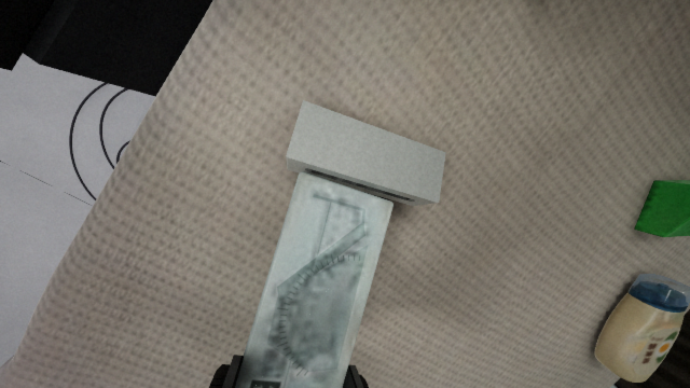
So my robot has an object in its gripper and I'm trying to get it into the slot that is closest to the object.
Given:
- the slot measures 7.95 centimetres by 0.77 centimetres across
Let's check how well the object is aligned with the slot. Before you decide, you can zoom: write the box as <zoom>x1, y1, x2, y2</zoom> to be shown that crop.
<zoom>140, 48, 480, 388</zoom>
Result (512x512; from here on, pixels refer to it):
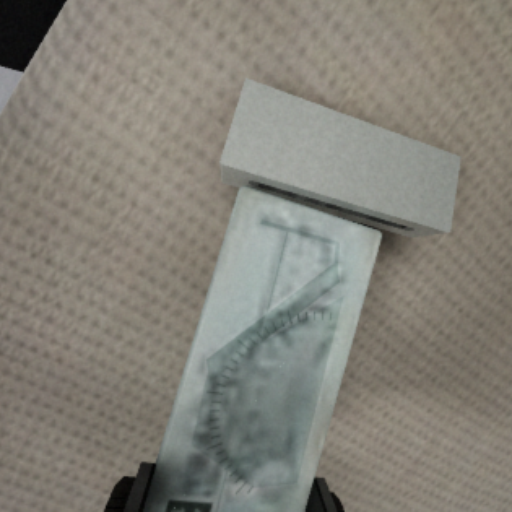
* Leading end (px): (315, 209)
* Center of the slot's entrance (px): (335, 207)
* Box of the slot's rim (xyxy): [257, 182, 408, 228]
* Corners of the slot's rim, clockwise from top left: (259, 182), (408, 227), (400, 228), (257, 186)
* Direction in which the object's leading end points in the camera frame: [0.29, -0.95, 0.08]
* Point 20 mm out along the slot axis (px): (326, 246)
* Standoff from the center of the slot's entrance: 2.5 mm
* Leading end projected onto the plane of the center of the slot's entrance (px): (316, 204)
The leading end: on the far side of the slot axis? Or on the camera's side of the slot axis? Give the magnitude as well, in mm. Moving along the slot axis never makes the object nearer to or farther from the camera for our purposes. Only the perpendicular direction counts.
Unclear from this view: somewhere between 9.0 mm to the camera's side and 5.0 mm to the far side. A closer look or another angle would help.
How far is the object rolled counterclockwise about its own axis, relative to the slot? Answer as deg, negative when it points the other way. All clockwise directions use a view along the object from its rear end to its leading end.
-2
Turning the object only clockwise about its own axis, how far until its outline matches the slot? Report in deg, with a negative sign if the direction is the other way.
-2
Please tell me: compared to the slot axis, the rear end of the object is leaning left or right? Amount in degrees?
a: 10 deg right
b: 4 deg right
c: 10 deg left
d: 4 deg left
d
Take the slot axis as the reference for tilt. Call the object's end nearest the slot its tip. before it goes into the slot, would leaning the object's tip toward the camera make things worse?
yes
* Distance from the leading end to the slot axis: 10.0 mm
